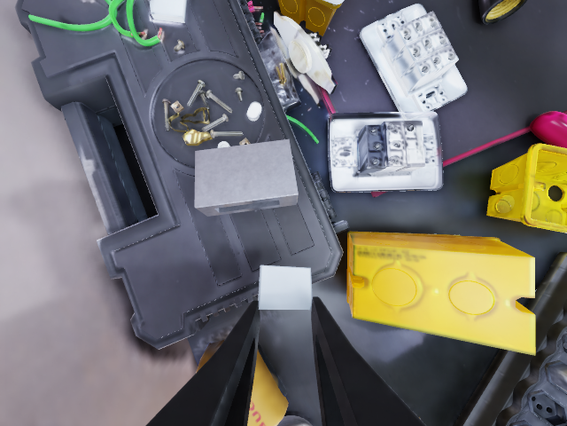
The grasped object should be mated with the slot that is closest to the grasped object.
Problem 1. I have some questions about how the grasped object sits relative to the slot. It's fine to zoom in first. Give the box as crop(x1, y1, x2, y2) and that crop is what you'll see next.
crop(200, 150, 380, 330)
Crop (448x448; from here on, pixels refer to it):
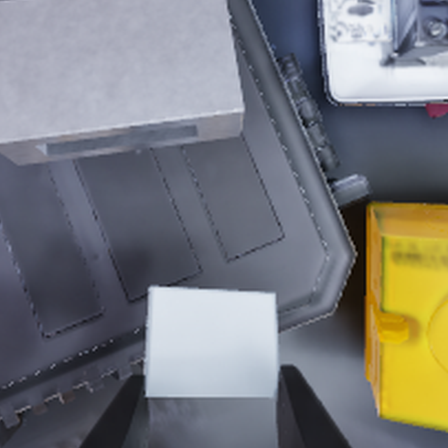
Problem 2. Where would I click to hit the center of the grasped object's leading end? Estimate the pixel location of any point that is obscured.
[213, 290]
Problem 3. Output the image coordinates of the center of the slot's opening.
[119, 140]
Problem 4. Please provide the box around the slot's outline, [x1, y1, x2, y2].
[35, 124, 198, 156]
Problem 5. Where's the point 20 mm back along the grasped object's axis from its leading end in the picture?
[213, 394]
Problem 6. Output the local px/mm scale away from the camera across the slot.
1.8
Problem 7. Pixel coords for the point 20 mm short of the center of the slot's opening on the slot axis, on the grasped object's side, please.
[127, 240]
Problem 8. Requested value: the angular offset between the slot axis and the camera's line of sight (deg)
69 degrees
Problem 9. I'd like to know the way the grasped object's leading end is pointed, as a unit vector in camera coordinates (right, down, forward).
[0.01, -0.90, 0.44]
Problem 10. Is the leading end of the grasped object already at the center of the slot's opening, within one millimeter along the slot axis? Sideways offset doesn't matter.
No
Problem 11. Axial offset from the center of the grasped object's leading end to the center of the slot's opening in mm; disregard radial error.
31 mm
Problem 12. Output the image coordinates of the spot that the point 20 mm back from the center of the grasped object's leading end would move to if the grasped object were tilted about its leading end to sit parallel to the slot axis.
[226, 392]
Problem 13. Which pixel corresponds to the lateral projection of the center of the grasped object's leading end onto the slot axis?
[131, 299]
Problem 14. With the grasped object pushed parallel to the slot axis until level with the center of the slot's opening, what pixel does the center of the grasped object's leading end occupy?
[196, 156]
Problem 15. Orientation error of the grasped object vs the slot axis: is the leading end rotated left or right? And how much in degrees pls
Right, 8 degrees
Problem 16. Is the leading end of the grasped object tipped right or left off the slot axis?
Right
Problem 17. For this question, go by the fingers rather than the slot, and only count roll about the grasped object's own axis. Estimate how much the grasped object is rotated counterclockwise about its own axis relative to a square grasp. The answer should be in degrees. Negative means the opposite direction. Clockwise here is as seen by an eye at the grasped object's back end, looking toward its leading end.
-15
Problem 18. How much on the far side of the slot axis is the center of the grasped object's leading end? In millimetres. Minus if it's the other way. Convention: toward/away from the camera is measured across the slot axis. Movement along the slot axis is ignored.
15
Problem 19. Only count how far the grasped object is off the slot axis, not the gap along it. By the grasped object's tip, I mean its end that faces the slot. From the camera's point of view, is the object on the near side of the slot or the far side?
The far side.
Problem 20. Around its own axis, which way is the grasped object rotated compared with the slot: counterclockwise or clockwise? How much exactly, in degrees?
Clockwise, 16 degrees
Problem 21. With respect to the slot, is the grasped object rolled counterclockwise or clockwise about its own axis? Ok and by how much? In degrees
Clockwise, 16 degrees
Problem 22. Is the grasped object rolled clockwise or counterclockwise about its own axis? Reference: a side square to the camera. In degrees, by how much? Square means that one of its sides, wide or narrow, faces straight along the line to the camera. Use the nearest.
Clockwise, 15 degrees
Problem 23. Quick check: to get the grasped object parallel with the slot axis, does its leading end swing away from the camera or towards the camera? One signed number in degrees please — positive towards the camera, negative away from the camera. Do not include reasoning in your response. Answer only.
8
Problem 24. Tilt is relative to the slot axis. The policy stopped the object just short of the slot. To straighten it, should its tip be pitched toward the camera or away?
Its tip should be pitched toward the camera.
